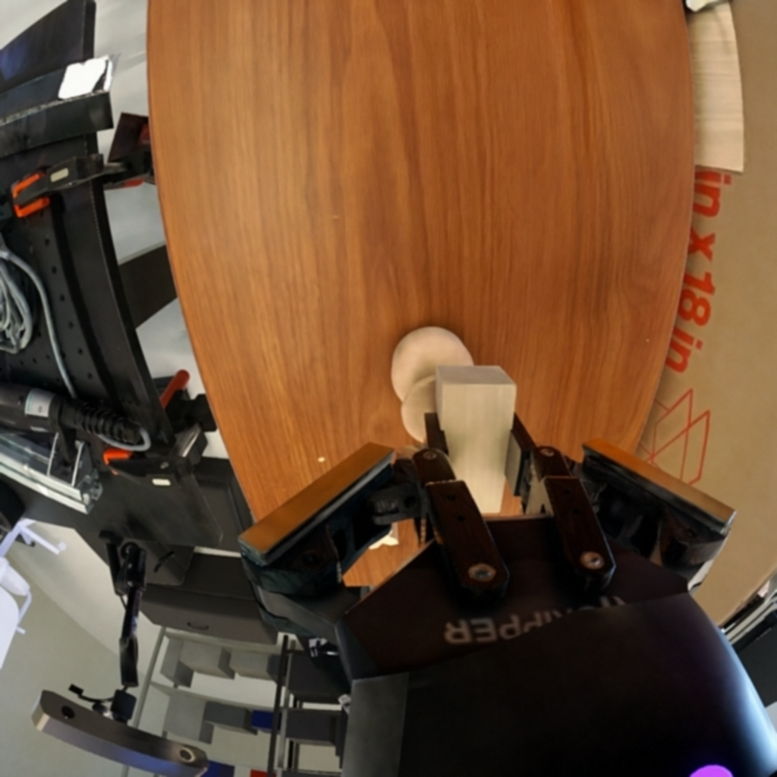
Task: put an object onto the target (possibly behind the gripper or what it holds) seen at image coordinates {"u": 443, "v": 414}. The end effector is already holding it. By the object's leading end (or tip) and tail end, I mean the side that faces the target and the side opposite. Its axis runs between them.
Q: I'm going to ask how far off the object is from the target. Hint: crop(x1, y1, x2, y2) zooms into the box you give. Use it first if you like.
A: crop(360, 320, 540, 500)
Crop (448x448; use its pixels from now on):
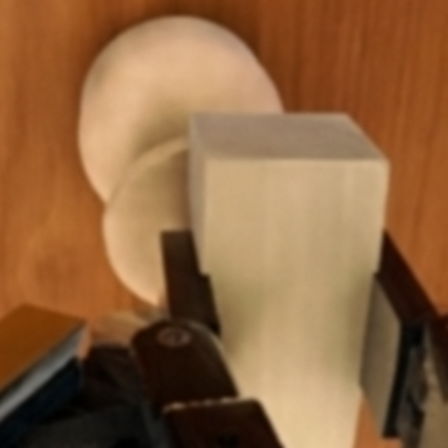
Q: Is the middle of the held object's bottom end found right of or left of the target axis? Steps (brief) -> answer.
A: Leading end at x=260, y=265, target at x=208, y=234
Gap along the axis ≈ 7.9 mm
Pushed straight on, it lands at x=253, y=241
Its miss has a component of 41.5 px right
Scale that way ≈ 5.04 px/mm
Offset = 41.5 / 5.04 = 8.2 mm
=> right
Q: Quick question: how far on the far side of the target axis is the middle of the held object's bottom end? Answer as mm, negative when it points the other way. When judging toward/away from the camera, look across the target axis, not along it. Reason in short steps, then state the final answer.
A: Leading end at x=260, y=265, target at x=208, y=234
Gap along the axis ≈ 7.9 mm
Pushed straight on, it lands at x=253, y=241
Its miss has a component of 19.4 px farther from the camera
Scale that way ≈ 4.08 px/mm
Offset = 19.4 / 4.08 = 4.8 mm
=> 4.8
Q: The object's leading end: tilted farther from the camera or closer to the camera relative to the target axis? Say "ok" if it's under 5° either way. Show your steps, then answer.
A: If it were straight, the object would be seen about 38° from end-on
It's seen about 26° from end-on
Its tail end leans 38 - 26 = 12° closer to the camera, so its leading end points farther from the camera
=> farther
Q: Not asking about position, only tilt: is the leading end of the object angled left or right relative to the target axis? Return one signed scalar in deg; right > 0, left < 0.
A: 0
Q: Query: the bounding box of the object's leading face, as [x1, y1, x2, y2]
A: [179, 111, 347, 399]
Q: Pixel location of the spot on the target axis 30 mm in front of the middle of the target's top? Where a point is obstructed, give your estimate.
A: x=232, y=333
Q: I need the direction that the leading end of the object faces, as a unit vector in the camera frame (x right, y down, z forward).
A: [0.05, -0.32, 0.95]
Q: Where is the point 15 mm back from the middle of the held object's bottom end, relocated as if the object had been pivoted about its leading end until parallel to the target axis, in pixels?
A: x=275, y=314
